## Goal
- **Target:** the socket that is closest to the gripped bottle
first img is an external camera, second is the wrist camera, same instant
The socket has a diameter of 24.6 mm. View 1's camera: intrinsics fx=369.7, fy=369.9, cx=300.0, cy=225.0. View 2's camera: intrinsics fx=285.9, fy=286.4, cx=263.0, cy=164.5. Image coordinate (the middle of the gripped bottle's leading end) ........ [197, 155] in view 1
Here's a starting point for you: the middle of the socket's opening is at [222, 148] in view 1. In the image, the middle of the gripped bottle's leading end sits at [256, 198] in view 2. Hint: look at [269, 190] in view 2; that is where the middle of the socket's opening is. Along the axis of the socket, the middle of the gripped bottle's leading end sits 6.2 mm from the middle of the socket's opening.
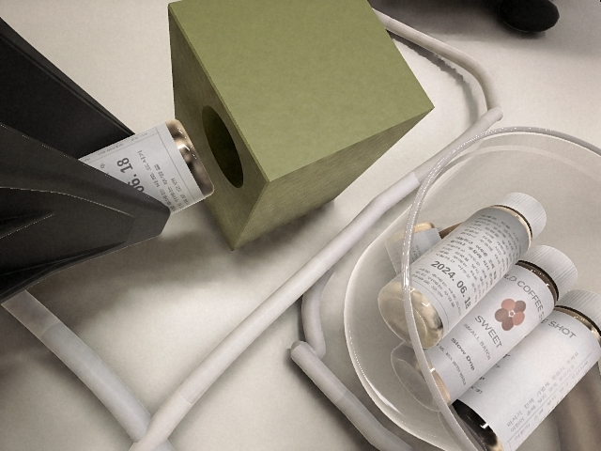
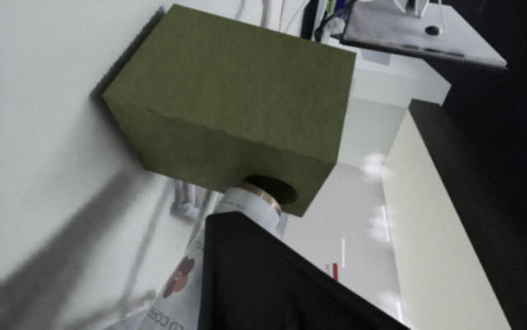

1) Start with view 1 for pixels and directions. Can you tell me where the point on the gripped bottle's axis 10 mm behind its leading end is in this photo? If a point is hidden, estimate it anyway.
[165, 170]

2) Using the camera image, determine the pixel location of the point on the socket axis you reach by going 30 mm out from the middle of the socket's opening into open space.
[116, 189]

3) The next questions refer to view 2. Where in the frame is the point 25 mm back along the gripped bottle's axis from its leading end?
[224, 253]

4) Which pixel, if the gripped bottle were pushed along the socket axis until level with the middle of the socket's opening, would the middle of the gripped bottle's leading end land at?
[261, 185]

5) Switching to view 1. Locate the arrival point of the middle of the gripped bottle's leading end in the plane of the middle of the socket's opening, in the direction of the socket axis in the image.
[217, 148]

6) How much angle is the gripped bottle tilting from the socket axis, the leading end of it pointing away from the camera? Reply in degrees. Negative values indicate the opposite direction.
-11

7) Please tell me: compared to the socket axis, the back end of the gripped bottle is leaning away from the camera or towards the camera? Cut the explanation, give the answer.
away

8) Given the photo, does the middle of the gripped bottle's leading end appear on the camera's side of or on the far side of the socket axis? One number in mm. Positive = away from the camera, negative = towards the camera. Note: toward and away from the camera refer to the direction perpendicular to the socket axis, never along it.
4.6

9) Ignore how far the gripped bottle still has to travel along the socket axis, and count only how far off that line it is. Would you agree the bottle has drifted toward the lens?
No

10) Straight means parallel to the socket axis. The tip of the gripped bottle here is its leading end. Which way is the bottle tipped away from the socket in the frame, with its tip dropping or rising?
rising

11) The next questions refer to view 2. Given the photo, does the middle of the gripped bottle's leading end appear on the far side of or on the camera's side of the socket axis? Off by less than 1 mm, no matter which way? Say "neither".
camera's side

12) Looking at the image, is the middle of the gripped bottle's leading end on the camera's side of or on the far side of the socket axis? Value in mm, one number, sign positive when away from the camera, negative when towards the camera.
-2.2
